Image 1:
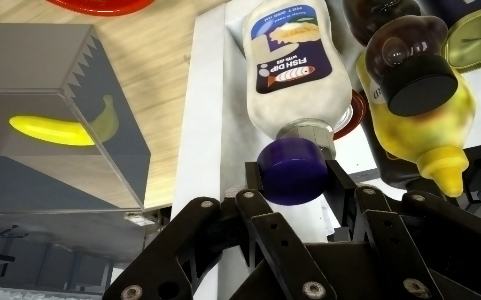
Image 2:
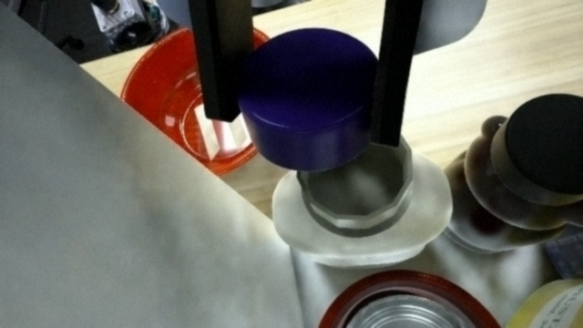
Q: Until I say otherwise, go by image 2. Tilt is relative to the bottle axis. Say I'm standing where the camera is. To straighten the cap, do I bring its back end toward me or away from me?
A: Toward

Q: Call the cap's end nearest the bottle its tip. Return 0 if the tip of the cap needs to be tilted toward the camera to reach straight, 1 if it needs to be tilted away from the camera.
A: 1

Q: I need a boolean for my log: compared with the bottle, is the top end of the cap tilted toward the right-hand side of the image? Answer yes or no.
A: yes

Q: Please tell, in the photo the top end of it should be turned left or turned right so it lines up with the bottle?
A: left

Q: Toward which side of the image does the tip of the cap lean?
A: Left

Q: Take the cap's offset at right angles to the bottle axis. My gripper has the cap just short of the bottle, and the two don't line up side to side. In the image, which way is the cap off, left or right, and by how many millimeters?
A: Left, 9.2 mm

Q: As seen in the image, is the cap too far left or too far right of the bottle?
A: Too far left

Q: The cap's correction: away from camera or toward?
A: Toward the camera.

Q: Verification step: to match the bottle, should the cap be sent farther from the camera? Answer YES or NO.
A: NO
